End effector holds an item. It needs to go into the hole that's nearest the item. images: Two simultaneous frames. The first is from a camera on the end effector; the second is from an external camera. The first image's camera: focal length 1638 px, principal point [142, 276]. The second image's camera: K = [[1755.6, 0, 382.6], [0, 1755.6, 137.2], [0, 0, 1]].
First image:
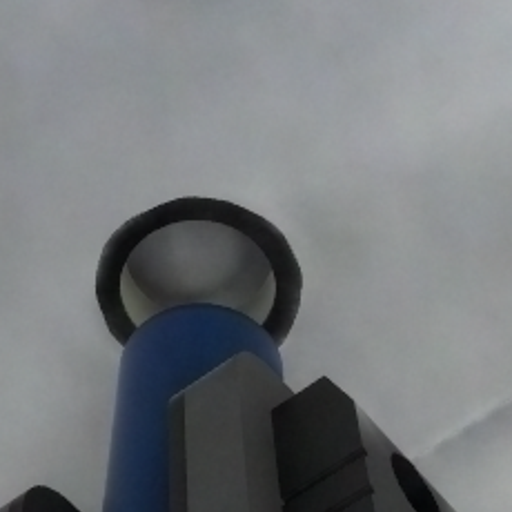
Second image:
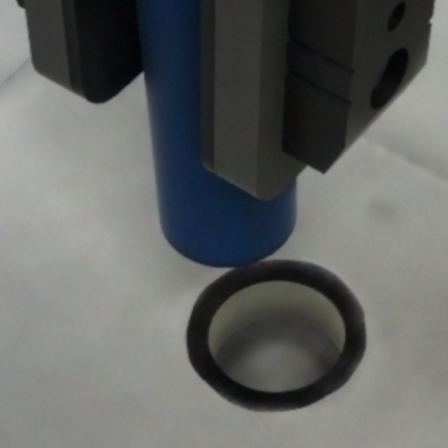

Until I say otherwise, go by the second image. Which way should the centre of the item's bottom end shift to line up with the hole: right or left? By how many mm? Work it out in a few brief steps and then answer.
Leading end at [228, 215], hole at [276, 333]
Gap along the axis ≈ 24.9 mm
Pushed straight in, it lands at [236, 337]
Its miss has a component of 40.1 px left
Scale that way ≈ 8.05 px/mm
Offset = 40.1 / 8.05 = 5.0 mm
=> right, 5.0 mm
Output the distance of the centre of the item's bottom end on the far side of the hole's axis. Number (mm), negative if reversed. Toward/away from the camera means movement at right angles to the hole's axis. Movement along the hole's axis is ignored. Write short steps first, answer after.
The second image: leading end at [228, 215], hole at [276, 333]
The first image: leading end at [201, 371], hole at [197, 289]
Let g be the gap along the axis, d the offset away from the second image's camera, and s the offset to the right in the second image
s ≈ -5.0 mm
In the second image it looks 13.6 mm out along the axis: 0.56 g + 0.83 d + 0.02 s = 13.6
In the first image it looks 0.6 mm across the axis (right is positive): 0.98 d - 0.19 s = 0.6
Solving: g = 25.0 mm, d = -0.4 mm
=> -0.4
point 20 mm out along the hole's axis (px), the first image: [193, 387]
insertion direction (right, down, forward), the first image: [0.05, -0.48, 0.88]
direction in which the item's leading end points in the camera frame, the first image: [0.05, -0.48, 0.87]
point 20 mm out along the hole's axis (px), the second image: [273, 236]
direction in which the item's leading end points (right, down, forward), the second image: [-0.03, 0.65, 0.76]
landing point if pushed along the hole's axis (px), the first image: [205, 250]
